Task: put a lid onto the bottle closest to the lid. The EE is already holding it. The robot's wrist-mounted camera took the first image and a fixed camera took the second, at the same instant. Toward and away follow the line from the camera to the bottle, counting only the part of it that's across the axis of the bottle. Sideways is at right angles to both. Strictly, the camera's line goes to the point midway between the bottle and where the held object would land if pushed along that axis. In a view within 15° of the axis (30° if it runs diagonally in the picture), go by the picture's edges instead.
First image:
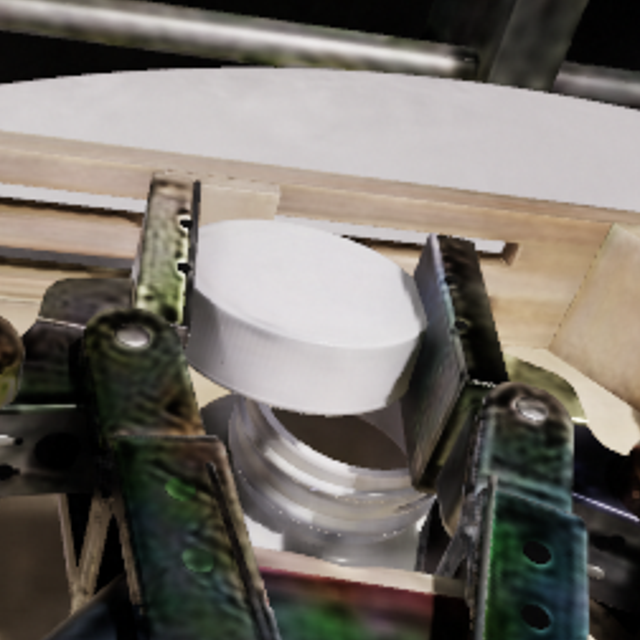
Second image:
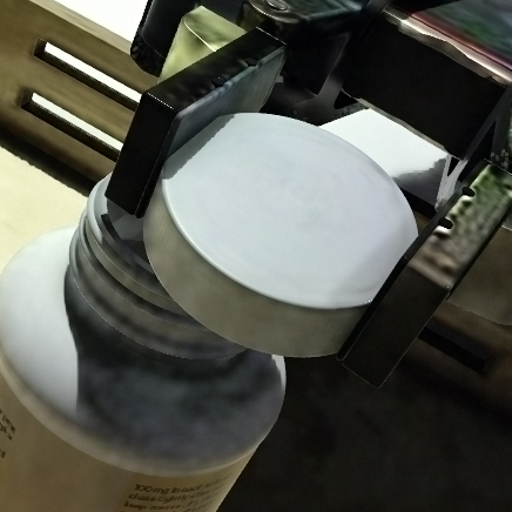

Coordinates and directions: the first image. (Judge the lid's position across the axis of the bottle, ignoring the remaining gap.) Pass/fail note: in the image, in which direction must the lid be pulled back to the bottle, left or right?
Right
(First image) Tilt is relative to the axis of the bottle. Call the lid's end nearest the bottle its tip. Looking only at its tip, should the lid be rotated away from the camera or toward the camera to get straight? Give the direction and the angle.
Away from the camera, 11.1°
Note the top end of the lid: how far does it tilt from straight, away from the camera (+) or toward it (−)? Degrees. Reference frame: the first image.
11.1°
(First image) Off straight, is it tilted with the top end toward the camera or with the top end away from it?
Top away
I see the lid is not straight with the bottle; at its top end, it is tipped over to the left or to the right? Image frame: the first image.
It is tipped to the left.
